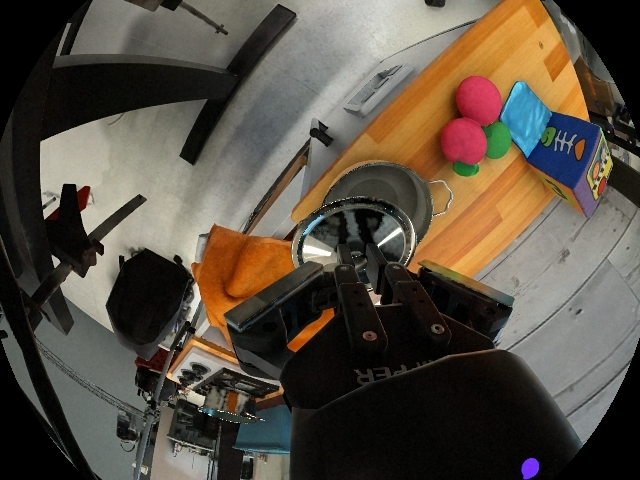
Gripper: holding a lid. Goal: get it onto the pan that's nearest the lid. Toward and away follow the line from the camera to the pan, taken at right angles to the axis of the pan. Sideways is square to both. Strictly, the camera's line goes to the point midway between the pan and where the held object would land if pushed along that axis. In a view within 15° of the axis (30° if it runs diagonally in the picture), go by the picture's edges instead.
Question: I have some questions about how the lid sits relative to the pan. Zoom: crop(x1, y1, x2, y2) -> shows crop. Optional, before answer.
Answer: crop(190, 80, 460, 350)
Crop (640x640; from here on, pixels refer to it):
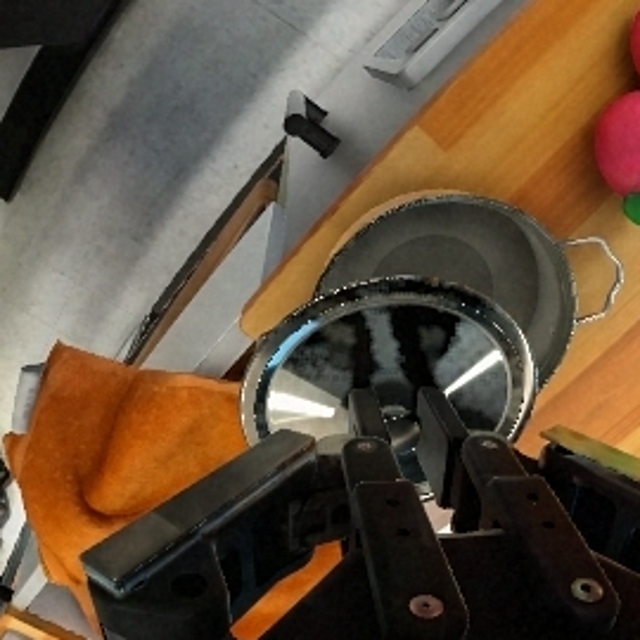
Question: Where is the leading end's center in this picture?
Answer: [391, 408]
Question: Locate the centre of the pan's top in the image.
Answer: [448, 332]
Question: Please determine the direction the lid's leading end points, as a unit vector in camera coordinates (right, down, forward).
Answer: [-0.01, -0.61, 0.79]
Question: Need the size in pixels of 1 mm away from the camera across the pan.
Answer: 2.4
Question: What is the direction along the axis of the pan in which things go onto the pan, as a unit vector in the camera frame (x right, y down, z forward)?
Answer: [-0.01, -0.57, 0.82]
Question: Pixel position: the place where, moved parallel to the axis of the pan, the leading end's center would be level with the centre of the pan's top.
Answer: [383, 371]
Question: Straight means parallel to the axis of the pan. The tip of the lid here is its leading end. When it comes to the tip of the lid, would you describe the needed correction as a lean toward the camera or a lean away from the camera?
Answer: Away
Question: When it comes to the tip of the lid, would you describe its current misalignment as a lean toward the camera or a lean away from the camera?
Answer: Toward
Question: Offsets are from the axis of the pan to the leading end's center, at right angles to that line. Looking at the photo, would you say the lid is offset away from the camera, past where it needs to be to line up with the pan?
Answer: Yes
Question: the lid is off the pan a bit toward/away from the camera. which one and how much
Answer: away, 6.9 mm
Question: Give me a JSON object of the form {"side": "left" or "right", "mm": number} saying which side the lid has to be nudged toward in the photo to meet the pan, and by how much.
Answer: {"side": "right", "mm": 26.7}
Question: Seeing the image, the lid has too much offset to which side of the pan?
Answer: The left
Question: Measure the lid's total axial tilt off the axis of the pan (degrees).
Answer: 3
